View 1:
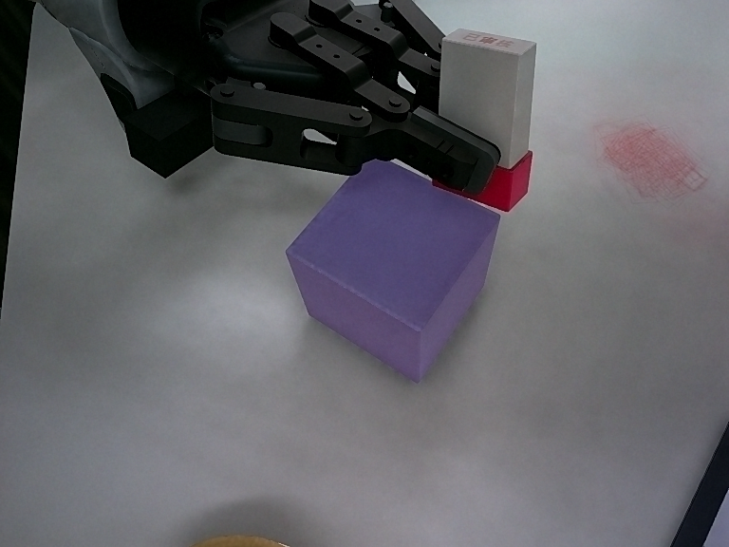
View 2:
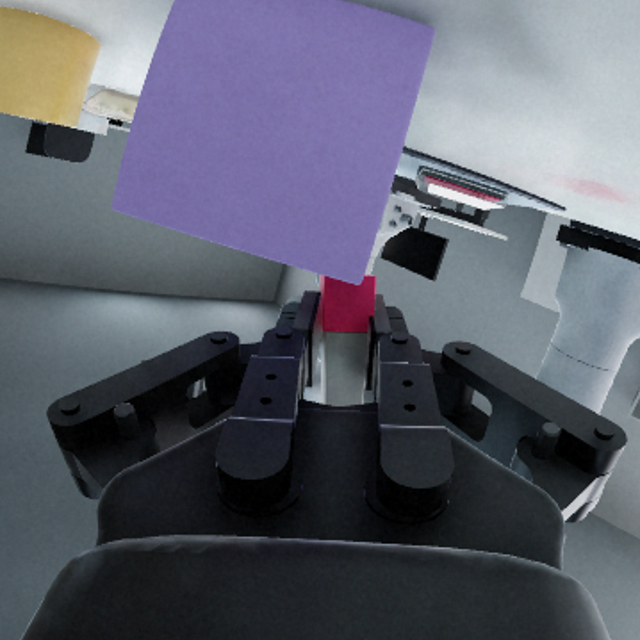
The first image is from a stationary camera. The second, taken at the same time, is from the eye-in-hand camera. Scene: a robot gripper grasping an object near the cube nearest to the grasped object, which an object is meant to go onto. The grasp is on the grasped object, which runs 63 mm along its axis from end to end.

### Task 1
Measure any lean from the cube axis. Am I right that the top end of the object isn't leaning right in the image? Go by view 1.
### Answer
Yes
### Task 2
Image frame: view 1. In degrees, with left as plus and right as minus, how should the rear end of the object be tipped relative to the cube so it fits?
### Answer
-3.1°
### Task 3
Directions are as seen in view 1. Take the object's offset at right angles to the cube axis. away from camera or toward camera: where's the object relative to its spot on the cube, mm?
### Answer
away from camera, 19.1 mm
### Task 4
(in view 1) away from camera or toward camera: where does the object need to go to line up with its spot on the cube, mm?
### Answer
toward camera, 19.1 mm
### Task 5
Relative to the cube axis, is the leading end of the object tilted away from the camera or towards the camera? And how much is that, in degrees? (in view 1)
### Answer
Towards, 17.7 deg
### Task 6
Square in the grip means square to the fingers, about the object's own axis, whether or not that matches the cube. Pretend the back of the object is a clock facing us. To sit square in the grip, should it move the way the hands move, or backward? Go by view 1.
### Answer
It should move backward, 6.1°.
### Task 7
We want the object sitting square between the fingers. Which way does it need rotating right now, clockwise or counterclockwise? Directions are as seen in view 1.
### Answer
It needs rotating counterclockwise, by 6.1°.
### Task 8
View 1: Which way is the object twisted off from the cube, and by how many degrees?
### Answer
Clockwise, 2.8°
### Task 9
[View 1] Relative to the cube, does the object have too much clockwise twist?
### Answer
Yes.
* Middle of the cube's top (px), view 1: (393, 232)
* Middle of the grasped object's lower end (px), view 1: (478, 188)
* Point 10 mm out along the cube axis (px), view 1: (392, 219)
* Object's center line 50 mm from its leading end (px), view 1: (485, 76)
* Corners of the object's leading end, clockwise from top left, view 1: (431, 185), (453, 166), (528, 192), (507, 213)
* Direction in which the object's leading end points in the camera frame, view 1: [0.09, 0.73, 0.68]
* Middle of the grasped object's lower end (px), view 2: (344, 273)
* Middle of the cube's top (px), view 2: (254, 231)
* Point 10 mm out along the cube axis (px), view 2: (247, 260)
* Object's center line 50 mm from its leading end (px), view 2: (339, 399)
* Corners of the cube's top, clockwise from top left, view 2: (108, 209), (197, 200), (350, 245), (361, 287)
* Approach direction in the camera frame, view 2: [0.28, -0.95, -0.12]
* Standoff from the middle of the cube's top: 9.3 mm
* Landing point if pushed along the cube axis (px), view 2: (352, 250)
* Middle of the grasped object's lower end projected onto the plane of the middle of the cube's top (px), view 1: (476, 201)
